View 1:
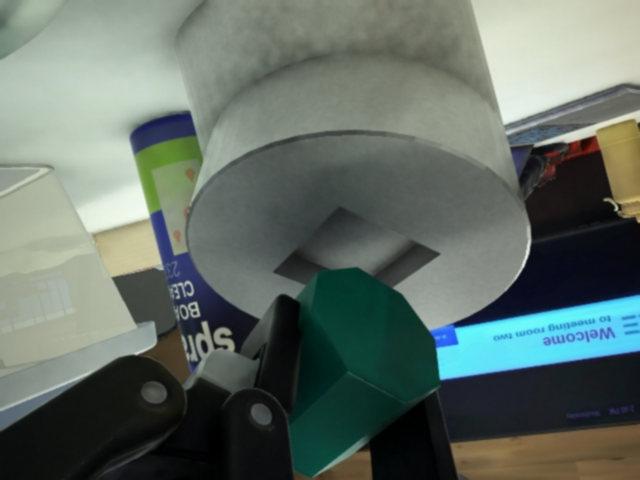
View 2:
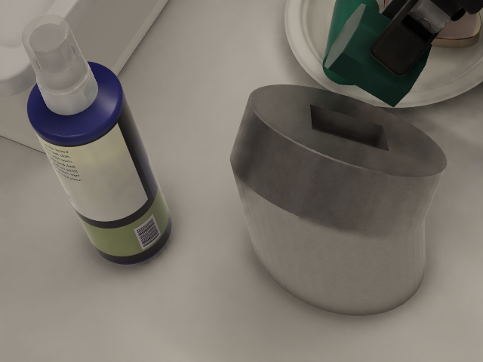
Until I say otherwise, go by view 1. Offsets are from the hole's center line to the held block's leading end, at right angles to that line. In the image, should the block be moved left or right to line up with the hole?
Right

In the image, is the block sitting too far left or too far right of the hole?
Left

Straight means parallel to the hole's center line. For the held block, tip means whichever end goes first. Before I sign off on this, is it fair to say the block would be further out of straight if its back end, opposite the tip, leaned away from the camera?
No

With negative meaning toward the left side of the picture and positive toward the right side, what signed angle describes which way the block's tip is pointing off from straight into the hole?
+2.9°
